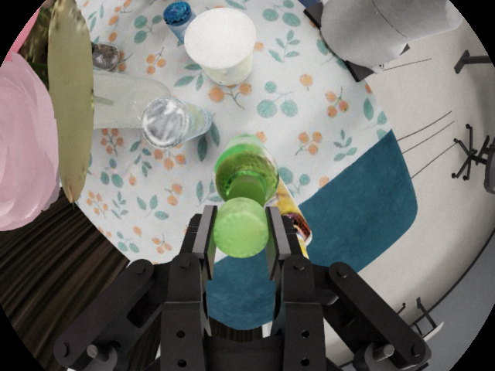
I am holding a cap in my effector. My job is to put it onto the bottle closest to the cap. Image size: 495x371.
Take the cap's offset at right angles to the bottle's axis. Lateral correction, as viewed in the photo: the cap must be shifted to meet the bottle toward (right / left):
Right

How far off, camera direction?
3 mm too far from the camera.

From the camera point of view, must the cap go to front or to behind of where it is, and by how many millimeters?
To front, 3 mm

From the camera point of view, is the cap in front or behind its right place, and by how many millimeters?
Behind, 3 mm
